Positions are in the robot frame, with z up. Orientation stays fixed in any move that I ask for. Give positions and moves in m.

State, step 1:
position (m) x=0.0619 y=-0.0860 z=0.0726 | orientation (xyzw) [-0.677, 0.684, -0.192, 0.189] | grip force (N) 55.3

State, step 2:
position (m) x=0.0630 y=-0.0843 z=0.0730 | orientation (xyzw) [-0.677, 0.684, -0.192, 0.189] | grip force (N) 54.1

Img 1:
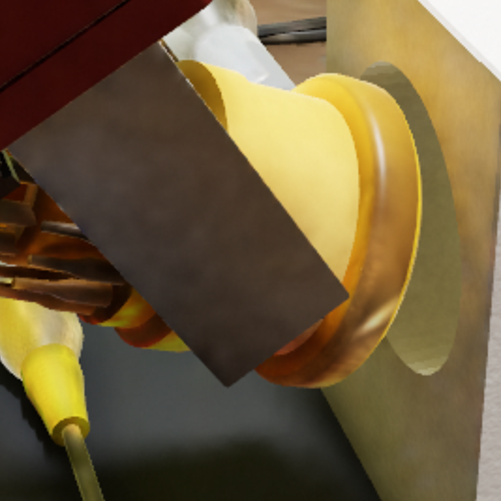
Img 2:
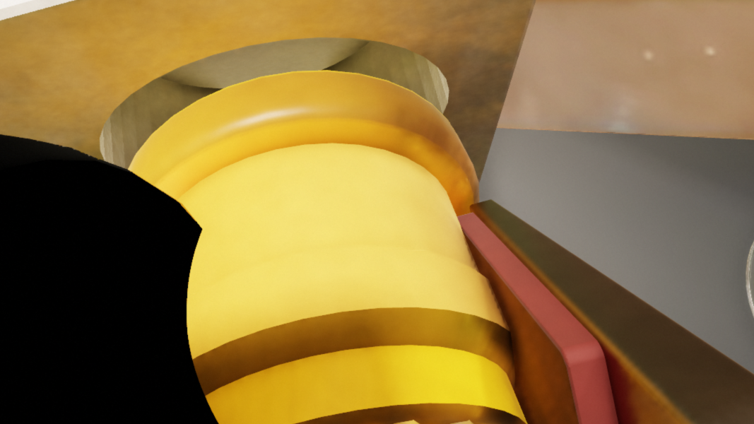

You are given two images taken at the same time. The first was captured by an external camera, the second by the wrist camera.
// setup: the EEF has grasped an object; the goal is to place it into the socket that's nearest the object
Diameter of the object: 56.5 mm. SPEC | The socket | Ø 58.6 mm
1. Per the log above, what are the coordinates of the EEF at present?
x=0.0630 y=-0.0843 z=0.0730
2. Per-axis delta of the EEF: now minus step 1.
x=0.0011 y=0.0017 z=0.0004
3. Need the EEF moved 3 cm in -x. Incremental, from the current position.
x=-0.0300 y=0.0000 z=0.0000
